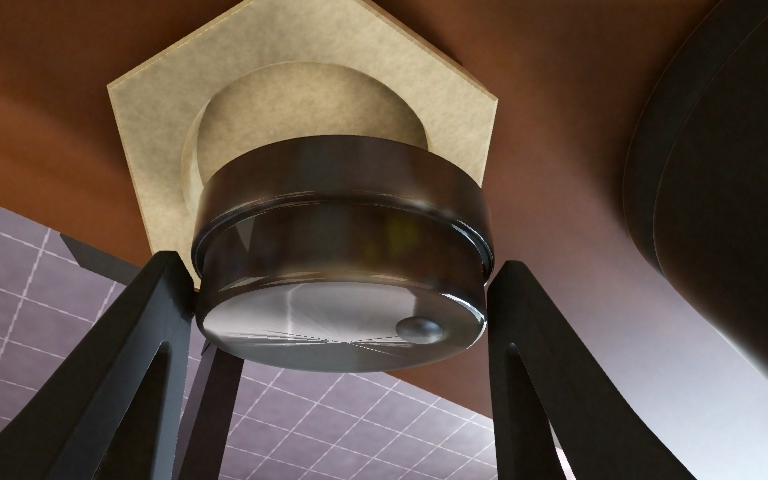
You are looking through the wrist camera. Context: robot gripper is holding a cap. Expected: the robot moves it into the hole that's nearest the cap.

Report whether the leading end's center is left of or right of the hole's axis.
Right
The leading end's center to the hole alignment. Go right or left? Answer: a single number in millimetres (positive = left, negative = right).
8
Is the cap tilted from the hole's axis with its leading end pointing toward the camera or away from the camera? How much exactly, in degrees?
27 degrees toward
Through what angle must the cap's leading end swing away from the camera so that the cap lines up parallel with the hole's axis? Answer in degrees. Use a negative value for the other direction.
27
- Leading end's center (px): (347, 234)
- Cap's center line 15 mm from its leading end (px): (345, 297)
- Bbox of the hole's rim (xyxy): [180, 60, 438, 291]
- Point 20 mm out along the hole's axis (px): (310, 235)
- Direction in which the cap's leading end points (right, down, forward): [-0.02, -0.86, 0.51]
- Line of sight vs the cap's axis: 59 degrees
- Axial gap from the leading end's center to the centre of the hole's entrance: 19 mm
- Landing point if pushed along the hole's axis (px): (345, 196)
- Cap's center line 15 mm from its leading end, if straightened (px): (349, 276)
